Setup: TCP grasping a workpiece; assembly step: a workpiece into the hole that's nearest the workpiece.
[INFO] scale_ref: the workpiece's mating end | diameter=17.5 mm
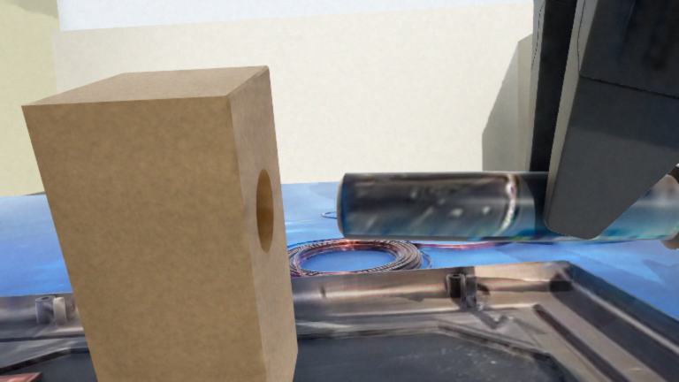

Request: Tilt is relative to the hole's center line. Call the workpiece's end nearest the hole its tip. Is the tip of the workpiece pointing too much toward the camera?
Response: No
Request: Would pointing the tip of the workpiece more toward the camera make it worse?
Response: No
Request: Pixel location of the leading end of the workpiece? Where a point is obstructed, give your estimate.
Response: (340, 206)
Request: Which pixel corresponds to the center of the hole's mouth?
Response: (265, 210)
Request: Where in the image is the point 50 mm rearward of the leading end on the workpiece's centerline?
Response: (544, 206)
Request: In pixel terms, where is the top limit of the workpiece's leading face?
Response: (340, 172)
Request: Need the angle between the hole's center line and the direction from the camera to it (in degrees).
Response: 78°
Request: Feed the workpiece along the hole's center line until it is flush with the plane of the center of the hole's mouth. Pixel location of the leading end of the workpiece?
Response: (267, 208)
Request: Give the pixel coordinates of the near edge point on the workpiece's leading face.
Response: (335, 205)
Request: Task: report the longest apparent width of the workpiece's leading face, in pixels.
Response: 67 px
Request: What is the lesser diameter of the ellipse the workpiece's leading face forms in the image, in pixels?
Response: 10 px
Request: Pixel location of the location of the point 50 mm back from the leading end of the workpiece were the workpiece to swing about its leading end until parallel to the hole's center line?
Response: (538, 198)
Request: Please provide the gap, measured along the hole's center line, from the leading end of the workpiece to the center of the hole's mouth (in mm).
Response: 19 mm
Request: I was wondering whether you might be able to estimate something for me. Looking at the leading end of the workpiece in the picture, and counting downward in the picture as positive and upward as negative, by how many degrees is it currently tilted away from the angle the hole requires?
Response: -2°
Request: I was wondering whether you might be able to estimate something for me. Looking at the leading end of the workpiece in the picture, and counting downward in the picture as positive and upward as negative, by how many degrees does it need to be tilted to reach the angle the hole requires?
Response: +2°
